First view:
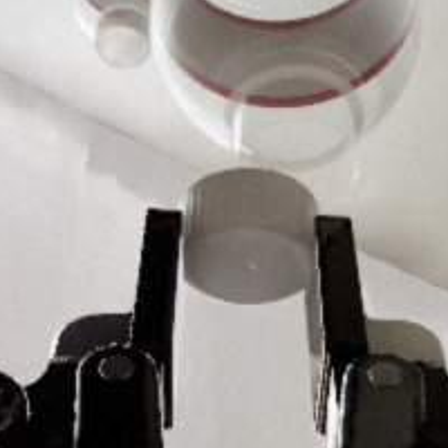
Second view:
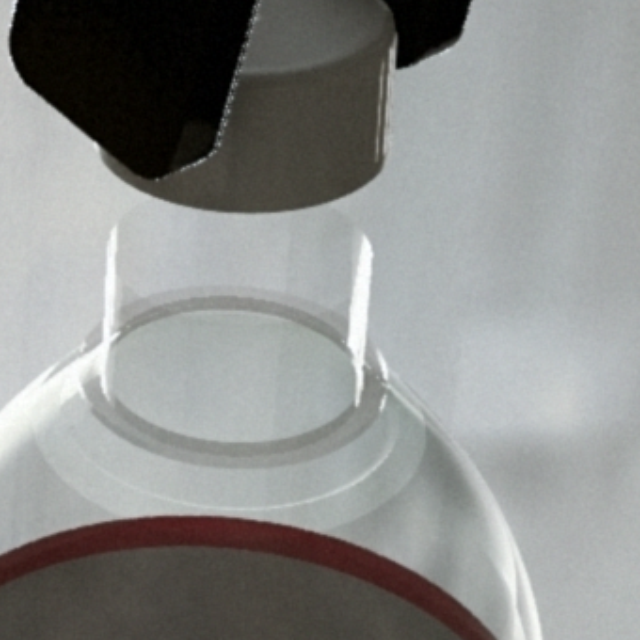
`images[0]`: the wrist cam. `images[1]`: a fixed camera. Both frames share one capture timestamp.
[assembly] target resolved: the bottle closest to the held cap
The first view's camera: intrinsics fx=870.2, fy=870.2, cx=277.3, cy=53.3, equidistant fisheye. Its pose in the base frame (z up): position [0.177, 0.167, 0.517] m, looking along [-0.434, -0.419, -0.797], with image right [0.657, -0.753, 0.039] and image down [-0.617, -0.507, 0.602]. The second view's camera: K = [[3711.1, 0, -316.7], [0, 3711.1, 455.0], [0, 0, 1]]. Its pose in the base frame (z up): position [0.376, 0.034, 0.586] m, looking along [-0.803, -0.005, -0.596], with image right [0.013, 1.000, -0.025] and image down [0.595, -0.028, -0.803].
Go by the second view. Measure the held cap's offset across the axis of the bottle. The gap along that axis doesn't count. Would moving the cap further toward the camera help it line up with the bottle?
Yes

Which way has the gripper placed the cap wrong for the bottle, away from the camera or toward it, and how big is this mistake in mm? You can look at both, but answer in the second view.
Away from the camera, 13.0 mm.

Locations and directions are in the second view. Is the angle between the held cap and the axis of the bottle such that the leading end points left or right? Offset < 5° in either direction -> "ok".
ok

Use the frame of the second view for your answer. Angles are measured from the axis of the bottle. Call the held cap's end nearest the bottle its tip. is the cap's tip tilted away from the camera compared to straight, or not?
no

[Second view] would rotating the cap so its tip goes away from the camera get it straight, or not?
yes
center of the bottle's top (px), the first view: (294, 124)
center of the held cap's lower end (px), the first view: (248, 215)
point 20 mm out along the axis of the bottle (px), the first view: (299, 195)
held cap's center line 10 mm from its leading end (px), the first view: (248, 256)
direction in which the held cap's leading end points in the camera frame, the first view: [-0.02, -0.64, 0.77]
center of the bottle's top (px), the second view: (231, 366)
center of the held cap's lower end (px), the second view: (242, 138)
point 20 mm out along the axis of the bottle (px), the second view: (245, 184)
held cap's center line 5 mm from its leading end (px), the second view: (244, 91)
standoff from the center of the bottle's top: 16.8 mm
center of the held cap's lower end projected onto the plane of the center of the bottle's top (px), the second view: (230, 287)
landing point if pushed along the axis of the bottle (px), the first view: (247, 156)
